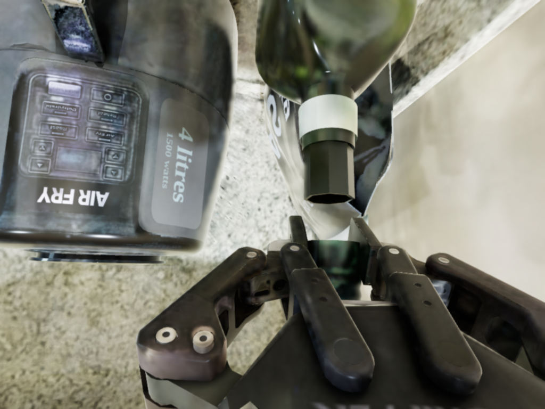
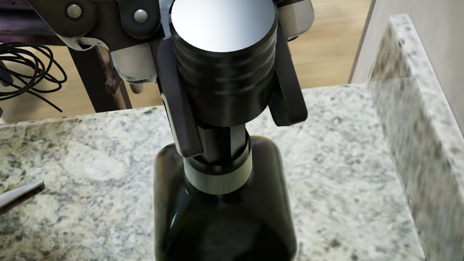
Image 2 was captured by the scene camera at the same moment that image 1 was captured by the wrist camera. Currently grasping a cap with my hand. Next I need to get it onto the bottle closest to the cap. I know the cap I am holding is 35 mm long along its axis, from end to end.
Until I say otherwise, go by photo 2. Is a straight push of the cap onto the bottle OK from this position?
No. Shift the cap 0.0051 m left and 0.0095 m to the far side. Then guide it straight on.

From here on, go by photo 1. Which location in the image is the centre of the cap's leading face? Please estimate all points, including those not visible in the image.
[329, 242]

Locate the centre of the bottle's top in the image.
[328, 199]

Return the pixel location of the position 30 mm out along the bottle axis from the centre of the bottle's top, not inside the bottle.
[329, 258]

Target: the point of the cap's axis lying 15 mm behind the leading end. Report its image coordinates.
[330, 271]

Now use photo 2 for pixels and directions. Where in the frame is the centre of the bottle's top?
[213, 102]

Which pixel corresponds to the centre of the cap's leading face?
[226, 88]

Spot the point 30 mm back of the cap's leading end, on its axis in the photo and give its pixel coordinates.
[223, 26]

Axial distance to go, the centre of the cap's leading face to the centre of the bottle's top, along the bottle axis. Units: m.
0.0211 m

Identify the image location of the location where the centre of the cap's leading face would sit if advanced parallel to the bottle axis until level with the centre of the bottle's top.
[227, 122]

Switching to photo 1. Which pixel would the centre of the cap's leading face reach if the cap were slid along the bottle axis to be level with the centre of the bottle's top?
[329, 203]

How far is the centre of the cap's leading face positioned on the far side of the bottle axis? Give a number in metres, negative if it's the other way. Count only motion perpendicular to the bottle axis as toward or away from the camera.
0.0108

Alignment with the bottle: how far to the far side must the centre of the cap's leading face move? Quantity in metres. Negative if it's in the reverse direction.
-0.0108
